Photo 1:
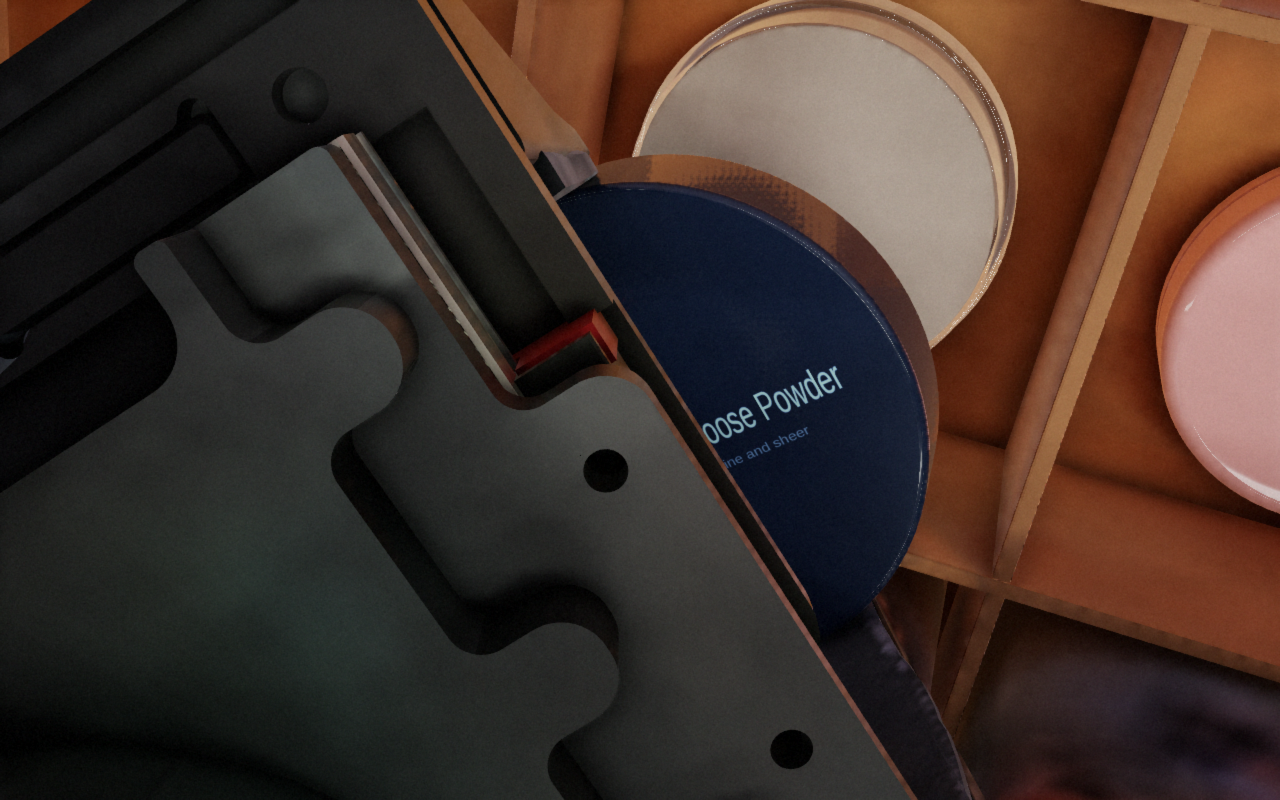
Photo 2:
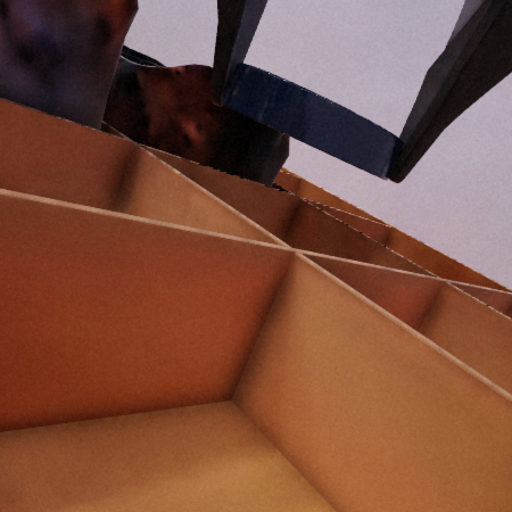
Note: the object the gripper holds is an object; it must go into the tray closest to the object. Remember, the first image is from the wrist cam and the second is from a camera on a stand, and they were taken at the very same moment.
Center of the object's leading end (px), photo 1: (684, 400)
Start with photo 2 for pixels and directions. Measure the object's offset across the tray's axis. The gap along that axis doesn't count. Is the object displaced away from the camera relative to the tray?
Yes
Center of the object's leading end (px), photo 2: (307, 143)
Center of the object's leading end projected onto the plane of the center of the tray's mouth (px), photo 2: (283, 202)
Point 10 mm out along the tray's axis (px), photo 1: (770, 274)
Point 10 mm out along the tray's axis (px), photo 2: (310, 188)
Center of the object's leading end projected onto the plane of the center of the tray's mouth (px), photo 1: (725, 336)
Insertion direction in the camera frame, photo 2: [-0.40, 0.86, 0.32]
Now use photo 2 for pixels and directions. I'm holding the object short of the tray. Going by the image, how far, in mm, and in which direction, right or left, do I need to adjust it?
7 mm, right
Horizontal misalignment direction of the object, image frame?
left
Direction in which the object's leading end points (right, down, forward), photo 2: [-0.40, 0.86, 0.33]
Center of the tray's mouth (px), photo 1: (784, 251)
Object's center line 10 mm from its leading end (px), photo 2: (318, 116)
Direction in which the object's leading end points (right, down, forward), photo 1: [0.28, -0.40, 0.87]
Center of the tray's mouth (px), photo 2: (298, 214)
